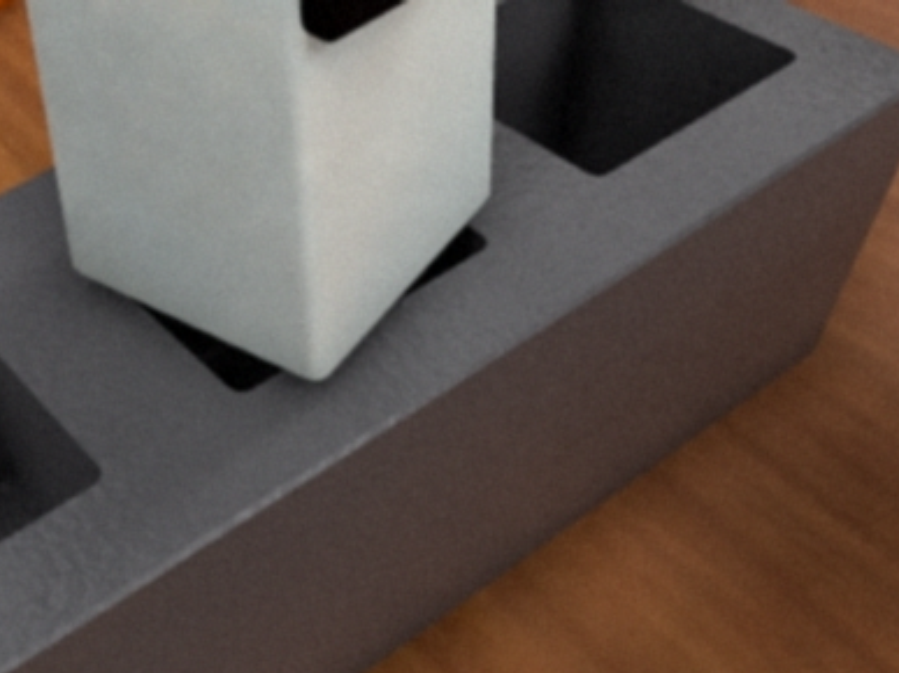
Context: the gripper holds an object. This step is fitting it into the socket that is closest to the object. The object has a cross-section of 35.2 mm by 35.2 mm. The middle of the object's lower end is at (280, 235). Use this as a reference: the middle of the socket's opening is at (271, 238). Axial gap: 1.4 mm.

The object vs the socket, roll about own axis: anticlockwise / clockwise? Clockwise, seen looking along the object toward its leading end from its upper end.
anticlockwise
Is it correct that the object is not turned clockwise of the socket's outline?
Yes
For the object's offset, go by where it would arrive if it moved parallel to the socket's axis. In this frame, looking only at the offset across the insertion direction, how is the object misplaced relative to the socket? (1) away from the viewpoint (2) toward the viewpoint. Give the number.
2
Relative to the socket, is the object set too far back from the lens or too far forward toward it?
Too far forward toward the lens, 1.4 mm.
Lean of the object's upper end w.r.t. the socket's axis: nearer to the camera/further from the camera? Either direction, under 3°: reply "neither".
neither
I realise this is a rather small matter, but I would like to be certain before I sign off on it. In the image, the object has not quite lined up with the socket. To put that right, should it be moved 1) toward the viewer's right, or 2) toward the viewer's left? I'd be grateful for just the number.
2
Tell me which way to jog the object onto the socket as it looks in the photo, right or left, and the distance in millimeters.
Left, 1.1 millimeters
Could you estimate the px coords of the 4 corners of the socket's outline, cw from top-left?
(63, 234), (297, 110), (494, 243), (239, 397)
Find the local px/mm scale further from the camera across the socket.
5.5
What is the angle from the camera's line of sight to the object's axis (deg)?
51°
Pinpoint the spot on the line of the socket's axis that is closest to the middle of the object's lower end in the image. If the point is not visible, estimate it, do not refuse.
(270, 228)
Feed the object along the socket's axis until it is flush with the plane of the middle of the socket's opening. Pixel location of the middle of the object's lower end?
(281, 245)
